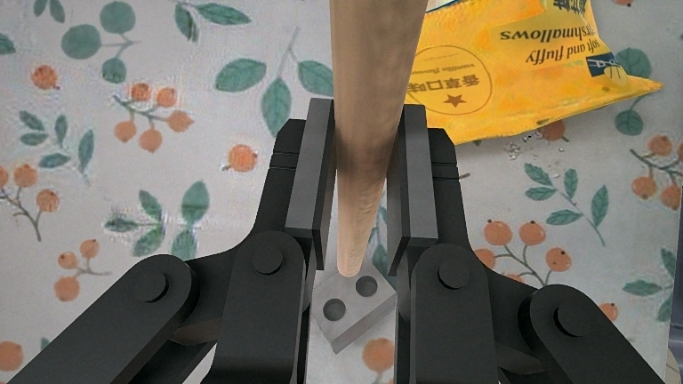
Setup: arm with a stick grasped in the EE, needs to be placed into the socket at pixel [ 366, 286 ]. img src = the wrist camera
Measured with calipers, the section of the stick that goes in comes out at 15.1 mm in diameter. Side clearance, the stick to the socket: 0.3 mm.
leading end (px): [348, 265]
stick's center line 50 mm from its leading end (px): [351, 244]
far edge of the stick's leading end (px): [347, 254]
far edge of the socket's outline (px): [365, 275]
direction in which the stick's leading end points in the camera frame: [0.00, 0.41, 0.91]
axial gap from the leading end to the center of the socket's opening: 31.6 mm
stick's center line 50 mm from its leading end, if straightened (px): [341, 224]
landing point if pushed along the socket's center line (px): [352, 284]

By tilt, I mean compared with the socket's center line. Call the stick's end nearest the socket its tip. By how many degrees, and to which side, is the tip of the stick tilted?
4° to the left

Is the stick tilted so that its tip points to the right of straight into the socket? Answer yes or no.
no

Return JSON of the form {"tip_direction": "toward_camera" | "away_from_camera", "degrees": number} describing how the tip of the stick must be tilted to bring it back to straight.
{"tip_direction": "toward_camera", "degrees": 13}

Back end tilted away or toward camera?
toward

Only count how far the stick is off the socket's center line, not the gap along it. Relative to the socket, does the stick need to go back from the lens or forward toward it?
Forward toward the lens, 2.4 mm.

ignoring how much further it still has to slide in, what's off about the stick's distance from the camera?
it's too far

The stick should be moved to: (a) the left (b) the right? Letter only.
b
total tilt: 14°
